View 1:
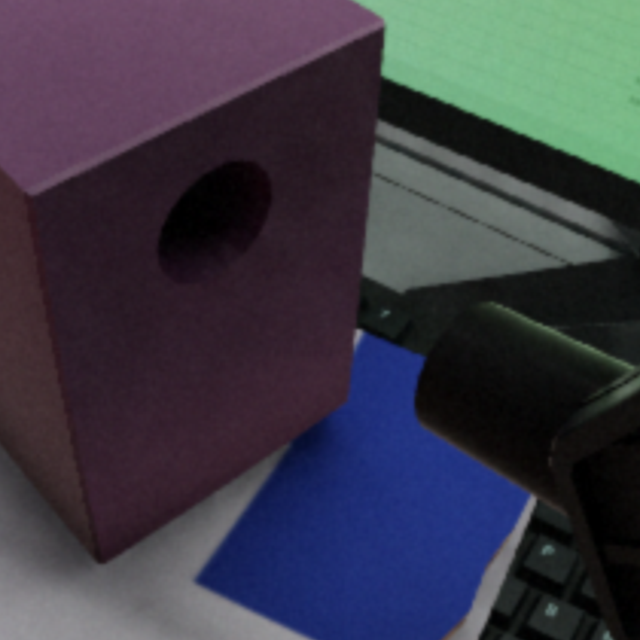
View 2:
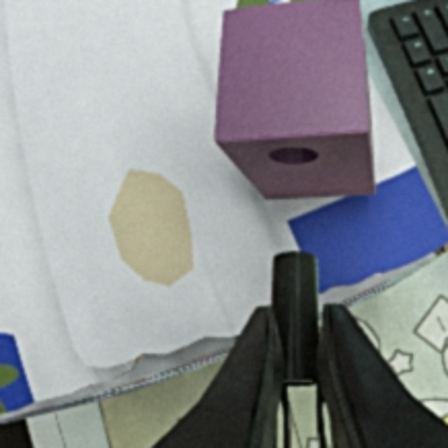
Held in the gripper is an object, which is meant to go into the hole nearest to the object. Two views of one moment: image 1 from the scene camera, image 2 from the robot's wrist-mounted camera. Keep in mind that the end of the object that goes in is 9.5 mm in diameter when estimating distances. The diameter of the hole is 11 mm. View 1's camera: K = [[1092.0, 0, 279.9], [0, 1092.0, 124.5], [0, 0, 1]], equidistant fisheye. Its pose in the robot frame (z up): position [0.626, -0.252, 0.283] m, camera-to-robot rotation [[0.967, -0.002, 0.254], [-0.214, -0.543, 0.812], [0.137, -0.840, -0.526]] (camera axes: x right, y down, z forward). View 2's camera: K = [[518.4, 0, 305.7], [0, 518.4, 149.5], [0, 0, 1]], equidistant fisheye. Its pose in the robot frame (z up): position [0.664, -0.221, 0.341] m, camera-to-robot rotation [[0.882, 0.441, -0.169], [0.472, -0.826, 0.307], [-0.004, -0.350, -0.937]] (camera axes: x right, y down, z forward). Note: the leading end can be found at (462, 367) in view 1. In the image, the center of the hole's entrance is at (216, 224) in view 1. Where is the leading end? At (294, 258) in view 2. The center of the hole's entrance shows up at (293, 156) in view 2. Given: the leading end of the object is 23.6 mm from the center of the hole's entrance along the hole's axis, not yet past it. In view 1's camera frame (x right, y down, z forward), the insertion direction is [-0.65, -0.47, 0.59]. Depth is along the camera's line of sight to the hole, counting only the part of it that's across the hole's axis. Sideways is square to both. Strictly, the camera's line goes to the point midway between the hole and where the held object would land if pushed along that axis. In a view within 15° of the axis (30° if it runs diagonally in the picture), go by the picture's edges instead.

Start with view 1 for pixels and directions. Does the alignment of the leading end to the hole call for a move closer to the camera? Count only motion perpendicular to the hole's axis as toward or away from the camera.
no

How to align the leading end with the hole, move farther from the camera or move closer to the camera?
farther

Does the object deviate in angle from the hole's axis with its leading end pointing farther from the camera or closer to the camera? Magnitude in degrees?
farther, 9°

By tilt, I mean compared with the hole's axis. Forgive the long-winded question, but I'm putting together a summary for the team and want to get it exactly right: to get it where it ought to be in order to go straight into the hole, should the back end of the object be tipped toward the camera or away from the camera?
Away

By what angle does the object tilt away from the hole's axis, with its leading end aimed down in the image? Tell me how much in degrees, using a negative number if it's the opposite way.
8

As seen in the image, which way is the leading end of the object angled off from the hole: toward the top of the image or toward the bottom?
bottom
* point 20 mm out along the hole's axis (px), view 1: (405, 381)
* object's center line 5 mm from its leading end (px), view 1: (525, 401)
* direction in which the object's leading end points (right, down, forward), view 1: [-0.67, -0.29, 0.68]
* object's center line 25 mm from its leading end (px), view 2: (295, 381)
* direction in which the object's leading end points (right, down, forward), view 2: [-0.01, -0.84, 0.54]
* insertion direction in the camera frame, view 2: [-0.01, -0.94, 0.35]
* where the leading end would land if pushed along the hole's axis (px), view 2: (293, 149)
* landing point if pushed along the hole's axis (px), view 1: (224, 177)
